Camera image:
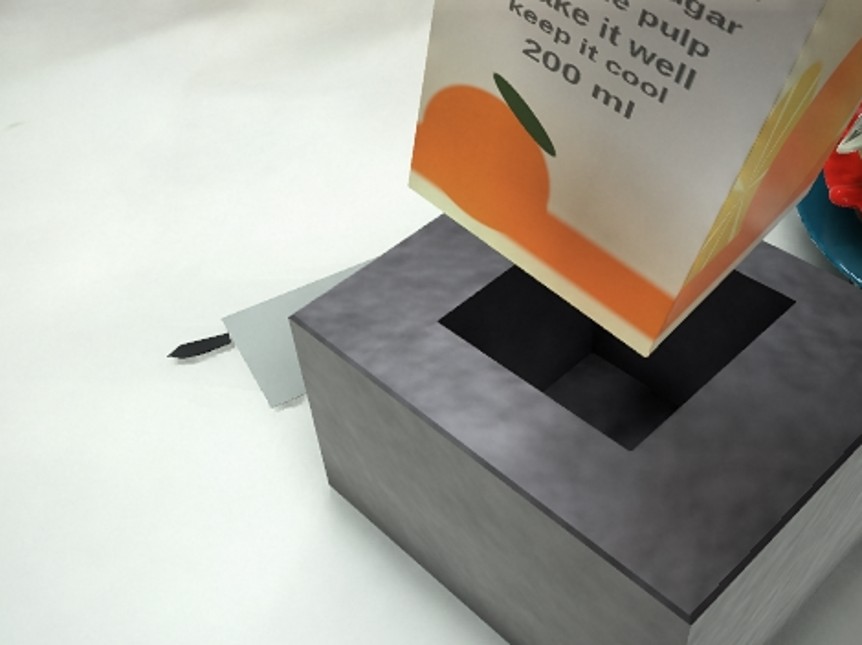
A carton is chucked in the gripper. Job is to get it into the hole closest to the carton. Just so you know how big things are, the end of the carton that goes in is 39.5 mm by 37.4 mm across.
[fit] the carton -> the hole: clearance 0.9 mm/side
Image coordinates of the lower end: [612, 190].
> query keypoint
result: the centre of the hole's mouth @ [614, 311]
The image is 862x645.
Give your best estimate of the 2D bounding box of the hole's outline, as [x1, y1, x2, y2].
[436, 200, 796, 453]
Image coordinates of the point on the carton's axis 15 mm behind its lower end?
[648, 99]
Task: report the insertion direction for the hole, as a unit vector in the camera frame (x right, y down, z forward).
[0.09, 0.69, 0.72]
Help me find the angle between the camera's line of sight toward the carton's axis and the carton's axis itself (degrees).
49
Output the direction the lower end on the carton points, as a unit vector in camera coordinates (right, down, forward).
[-0.11, 0.59, 0.80]
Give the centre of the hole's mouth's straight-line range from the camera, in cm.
16.5 cm
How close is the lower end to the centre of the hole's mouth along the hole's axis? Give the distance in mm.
33 mm
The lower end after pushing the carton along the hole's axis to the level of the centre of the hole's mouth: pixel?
[600, 361]
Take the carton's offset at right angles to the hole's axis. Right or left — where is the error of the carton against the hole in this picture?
Left
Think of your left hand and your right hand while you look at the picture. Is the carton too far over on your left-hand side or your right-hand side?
It's too far over on the left-hand side.
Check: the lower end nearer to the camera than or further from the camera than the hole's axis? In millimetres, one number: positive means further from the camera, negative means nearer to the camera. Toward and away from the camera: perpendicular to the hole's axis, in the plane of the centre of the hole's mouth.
-11
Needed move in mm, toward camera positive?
-11 mm
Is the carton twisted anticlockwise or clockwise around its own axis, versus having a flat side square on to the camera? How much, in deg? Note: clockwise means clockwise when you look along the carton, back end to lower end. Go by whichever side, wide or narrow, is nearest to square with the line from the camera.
20 deg clockwise
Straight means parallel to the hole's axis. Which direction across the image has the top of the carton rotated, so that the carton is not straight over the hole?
Right
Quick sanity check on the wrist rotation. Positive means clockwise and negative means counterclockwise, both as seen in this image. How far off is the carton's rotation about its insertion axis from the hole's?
-5°
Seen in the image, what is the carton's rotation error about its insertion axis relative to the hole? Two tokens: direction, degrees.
anticlockwise 5
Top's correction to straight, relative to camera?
5° away from the camera.
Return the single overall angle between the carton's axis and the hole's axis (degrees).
14
